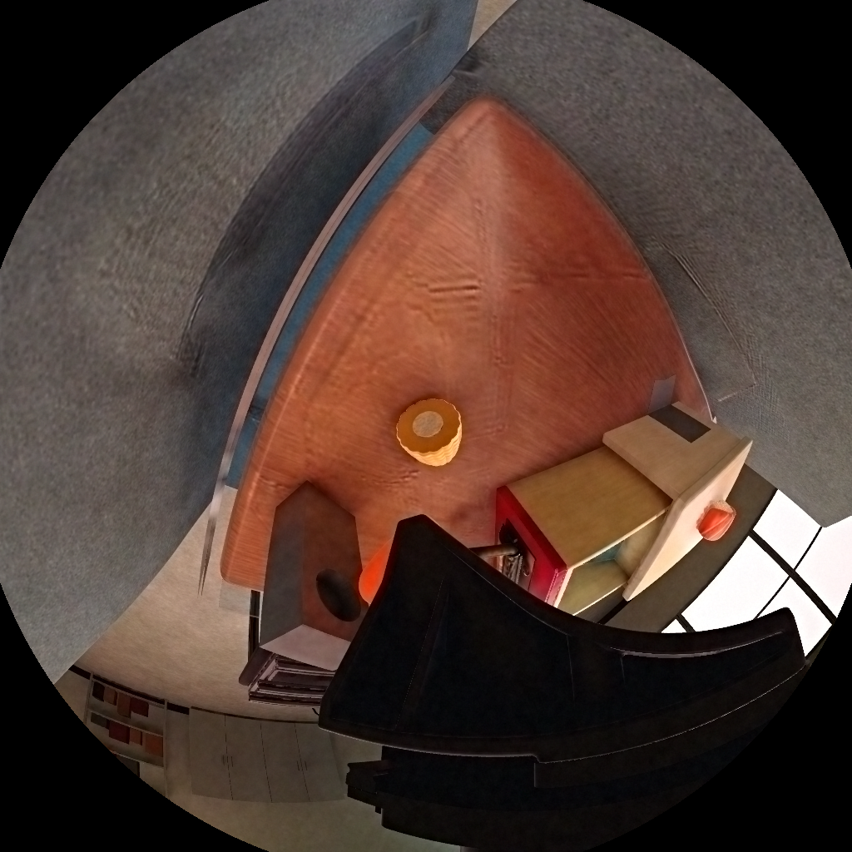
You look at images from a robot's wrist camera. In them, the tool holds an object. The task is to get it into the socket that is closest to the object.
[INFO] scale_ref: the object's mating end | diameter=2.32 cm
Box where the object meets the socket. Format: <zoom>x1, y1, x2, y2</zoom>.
<zoom>270, 520, 420, 670</zoom>
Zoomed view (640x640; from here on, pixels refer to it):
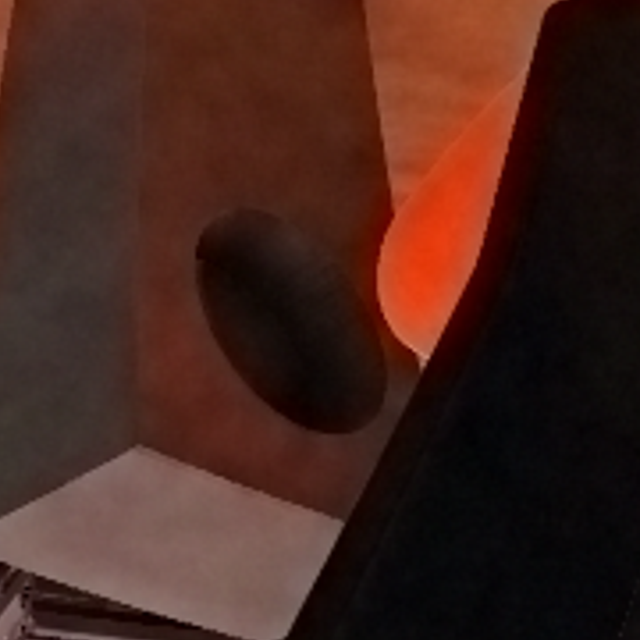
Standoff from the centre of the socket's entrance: 11.7 mm
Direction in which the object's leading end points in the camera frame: [-0.81, 0.58, 0.09]
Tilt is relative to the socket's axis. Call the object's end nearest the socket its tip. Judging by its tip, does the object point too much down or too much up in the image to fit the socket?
up
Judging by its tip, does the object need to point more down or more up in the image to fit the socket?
down
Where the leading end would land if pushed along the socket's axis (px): (321, 363)
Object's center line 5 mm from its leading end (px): (433, 299)
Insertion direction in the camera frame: [-0.78, 0.62, 0.07]
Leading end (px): (398, 318)
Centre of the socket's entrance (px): (294, 318)
